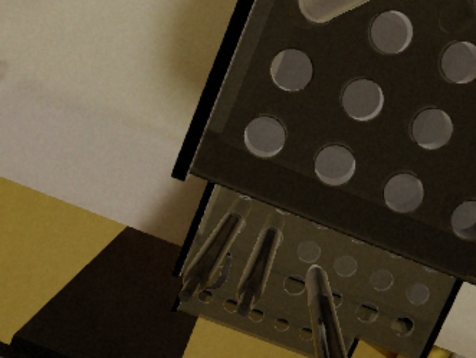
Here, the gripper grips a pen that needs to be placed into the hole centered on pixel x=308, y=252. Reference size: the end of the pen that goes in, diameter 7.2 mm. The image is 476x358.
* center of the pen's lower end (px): (314, 267)
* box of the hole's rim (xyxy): [298, 242, 319, 262]
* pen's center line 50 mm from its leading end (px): (321, 303)
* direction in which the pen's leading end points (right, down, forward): [-0.08, -0.11, 0.99]
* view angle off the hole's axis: 19°
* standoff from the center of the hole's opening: 1 mm
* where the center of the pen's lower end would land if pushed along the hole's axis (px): (314, 266)

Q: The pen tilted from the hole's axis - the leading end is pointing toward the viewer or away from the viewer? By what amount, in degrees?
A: away, 3°

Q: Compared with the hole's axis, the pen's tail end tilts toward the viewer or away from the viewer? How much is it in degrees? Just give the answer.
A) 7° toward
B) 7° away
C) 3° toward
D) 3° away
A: C

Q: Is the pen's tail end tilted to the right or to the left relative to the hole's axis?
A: right

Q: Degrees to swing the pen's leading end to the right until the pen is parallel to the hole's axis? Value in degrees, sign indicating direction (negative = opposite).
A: 2

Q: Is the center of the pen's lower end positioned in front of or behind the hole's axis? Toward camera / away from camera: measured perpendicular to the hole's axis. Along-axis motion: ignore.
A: behind

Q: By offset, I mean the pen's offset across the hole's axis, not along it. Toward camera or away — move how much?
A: 8 mm toward the camera.
